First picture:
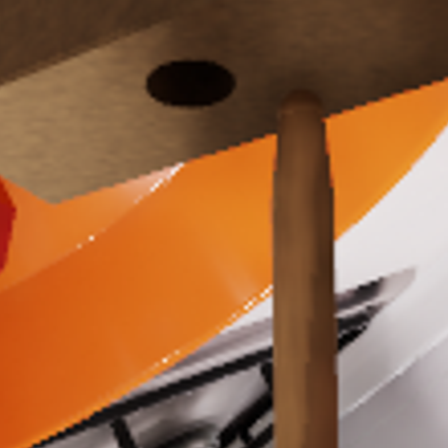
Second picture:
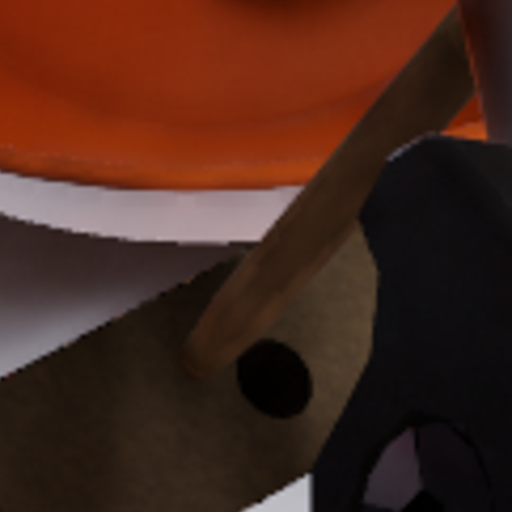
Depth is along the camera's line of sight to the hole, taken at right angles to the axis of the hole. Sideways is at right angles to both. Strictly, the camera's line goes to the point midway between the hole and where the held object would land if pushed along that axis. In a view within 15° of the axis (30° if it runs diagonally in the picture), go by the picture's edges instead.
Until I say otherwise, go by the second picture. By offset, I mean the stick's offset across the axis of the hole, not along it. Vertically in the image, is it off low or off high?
High
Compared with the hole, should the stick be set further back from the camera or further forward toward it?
Further back
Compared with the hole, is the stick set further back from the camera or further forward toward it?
Further forward
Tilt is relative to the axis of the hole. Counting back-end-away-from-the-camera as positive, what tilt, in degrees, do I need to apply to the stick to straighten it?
-8 degrees
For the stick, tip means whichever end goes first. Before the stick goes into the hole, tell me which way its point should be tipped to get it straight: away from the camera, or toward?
Away
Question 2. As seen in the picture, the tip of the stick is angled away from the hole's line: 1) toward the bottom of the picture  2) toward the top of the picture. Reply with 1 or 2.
1
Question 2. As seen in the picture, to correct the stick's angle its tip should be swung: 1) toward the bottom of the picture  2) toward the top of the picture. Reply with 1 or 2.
2
